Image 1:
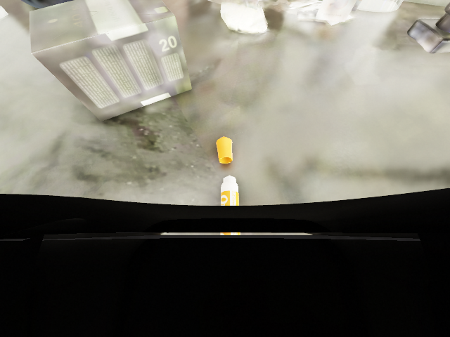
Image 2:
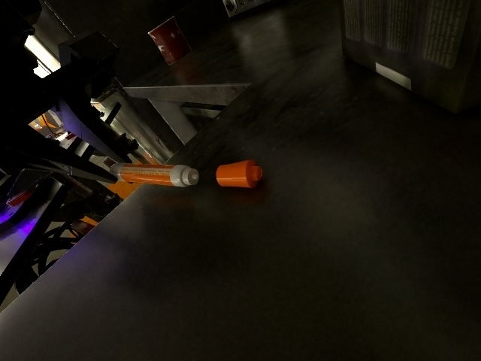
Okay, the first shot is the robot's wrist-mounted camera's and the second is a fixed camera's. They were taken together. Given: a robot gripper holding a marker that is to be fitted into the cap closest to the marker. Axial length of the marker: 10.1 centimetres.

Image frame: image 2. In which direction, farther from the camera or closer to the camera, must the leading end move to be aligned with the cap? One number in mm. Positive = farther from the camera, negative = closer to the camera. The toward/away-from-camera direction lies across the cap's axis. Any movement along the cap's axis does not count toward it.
3.9

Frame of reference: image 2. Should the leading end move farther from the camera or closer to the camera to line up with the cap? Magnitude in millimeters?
Farther, 3.9 mm

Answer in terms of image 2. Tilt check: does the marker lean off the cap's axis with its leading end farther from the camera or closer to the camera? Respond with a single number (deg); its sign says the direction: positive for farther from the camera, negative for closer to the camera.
1

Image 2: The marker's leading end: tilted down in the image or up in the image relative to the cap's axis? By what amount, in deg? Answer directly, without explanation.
Down, 6°

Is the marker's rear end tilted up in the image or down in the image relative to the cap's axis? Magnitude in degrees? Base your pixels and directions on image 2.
Up, 6°

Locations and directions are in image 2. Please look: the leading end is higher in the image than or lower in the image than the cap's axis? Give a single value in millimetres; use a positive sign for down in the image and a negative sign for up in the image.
-0.2

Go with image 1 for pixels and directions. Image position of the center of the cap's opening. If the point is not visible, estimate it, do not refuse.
[225, 160]

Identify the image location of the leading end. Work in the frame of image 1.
[229, 175]

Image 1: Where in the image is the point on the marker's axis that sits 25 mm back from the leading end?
[229, 199]

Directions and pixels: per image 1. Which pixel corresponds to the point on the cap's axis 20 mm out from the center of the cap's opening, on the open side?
[227, 177]

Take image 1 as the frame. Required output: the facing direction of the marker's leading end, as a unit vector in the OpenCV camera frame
[0.00, -0.86, 0.50]

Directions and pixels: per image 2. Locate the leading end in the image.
[197, 177]

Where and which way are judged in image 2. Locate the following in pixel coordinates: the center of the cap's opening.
[222, 175]

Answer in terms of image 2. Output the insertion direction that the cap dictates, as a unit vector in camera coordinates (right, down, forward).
[0.87, -0.04, -0.50]

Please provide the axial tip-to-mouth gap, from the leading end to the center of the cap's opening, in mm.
19.6 mm

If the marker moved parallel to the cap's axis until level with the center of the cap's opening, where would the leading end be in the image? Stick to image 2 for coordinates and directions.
[219, 175]

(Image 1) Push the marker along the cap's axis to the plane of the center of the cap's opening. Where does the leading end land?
[227, 158]

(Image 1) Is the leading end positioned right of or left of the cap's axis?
Right

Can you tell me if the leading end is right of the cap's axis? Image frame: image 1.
Yes

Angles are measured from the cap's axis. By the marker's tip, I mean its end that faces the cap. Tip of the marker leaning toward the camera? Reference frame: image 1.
No

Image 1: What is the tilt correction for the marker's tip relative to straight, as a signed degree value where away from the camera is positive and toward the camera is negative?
-5°
